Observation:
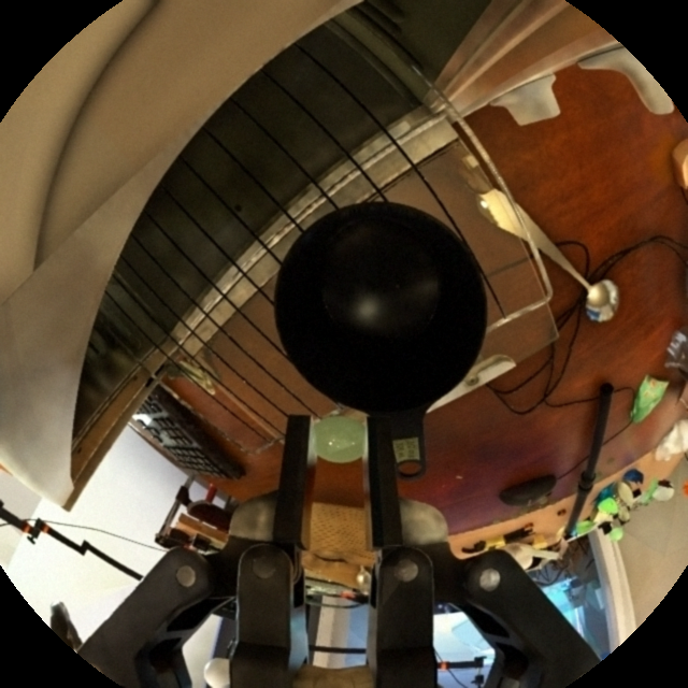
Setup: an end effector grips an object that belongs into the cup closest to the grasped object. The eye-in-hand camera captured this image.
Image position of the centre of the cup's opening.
(382,329)
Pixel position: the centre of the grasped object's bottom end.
(340,431)
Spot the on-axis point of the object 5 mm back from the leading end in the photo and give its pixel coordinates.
(339,443)
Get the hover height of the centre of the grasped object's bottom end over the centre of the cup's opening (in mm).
35 mm
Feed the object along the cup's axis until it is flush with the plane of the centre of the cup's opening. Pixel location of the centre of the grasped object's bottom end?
(349,363)
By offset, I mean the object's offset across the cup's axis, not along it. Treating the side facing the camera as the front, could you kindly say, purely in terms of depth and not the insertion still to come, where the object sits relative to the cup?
Behind it
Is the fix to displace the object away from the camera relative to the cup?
No
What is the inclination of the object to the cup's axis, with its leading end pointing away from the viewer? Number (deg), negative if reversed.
1
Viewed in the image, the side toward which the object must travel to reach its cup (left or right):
Right
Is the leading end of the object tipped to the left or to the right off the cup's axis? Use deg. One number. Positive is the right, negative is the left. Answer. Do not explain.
-5
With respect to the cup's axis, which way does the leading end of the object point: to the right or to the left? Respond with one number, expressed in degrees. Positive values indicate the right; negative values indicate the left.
-5
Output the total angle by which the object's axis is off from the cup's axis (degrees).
5°
